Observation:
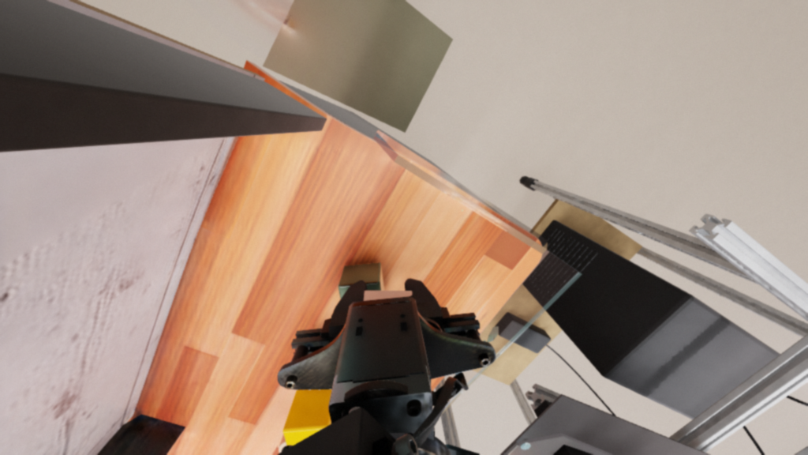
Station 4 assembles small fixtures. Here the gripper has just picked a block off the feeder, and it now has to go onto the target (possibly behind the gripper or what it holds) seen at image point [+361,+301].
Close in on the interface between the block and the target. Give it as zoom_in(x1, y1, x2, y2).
zoom_in(340, 220, 520, 400)
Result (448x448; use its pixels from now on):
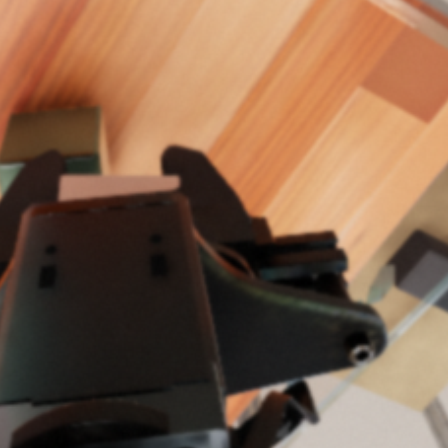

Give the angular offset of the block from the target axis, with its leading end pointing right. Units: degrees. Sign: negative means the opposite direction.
-1

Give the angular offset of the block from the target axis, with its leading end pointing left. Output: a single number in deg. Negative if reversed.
1

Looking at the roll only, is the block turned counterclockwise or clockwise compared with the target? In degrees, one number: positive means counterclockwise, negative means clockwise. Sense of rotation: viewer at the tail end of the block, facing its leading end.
-8

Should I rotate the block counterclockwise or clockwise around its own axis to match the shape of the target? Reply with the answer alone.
counterclockwise

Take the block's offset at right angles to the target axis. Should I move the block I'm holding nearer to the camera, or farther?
I should move it farther.

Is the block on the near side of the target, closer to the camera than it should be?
Yes

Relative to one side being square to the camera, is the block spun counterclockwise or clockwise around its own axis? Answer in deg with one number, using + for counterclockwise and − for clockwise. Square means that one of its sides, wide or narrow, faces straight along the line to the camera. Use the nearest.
-3
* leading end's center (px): [117, 221]
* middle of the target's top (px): [53, 201]
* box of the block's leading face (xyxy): [59, 172, 179, 266]
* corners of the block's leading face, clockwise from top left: [60, 172], [179, 173], [171, 266], [59, 266]
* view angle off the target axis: 37 deg
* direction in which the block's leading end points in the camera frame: [-0.07, -0.37, 0.93]
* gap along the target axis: 19.6 mm
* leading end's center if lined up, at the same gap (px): [46, 248]
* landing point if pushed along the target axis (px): [117, 177]
